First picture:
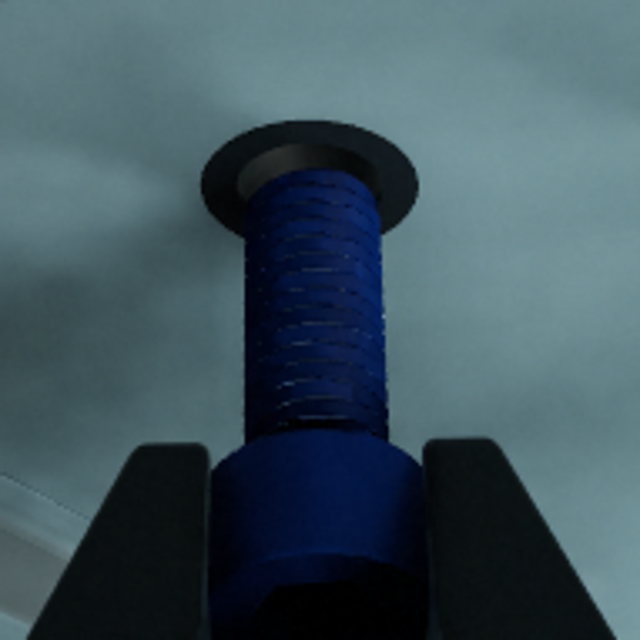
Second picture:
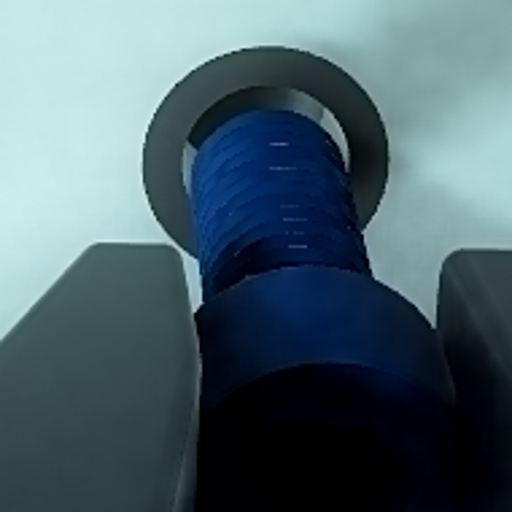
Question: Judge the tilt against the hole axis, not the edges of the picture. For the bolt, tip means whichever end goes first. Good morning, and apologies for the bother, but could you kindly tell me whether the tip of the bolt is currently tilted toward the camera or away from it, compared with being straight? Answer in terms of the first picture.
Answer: Away
